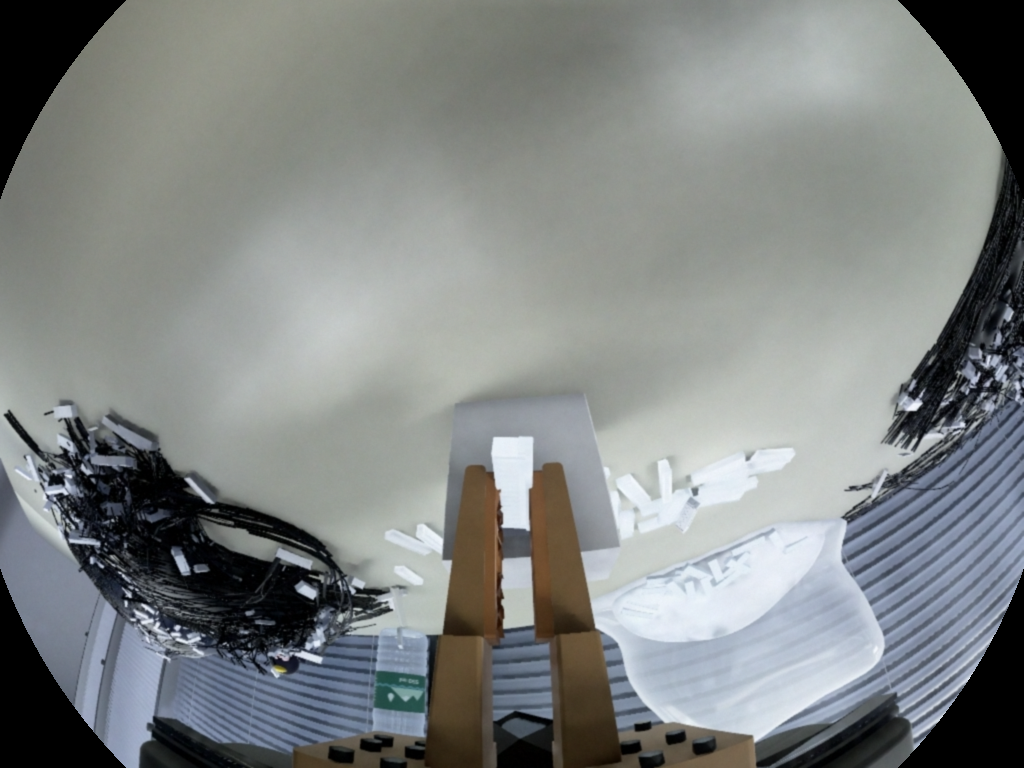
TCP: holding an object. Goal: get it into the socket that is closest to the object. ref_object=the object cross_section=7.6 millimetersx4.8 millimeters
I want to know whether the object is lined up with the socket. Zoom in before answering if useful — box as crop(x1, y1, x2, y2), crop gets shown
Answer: crop(430, 450, 600, 620)
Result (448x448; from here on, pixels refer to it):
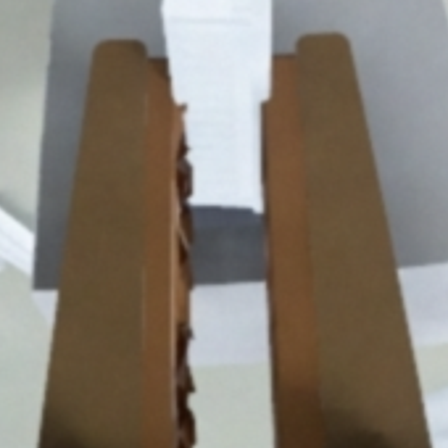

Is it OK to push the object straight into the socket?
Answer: No. Turn the object 6 degrees counterclockwise, as seen from its back end. Shift the object 1.8 mm left and 3.4 mm away from the camera. Then push it straight in.

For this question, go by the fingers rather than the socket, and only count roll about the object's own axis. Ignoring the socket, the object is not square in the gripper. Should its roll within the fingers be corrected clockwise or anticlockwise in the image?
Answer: Anticlockwise
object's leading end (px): [229, 189]
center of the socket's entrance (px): [211, 197]
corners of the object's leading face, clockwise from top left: [191, 166], [270, 169], [267, 213], [187, 210]
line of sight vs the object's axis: 27 degrees
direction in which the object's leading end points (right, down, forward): [0.04, 0.74, 0.67]

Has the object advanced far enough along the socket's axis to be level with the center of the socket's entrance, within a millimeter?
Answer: no
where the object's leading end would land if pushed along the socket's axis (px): [233, 223]
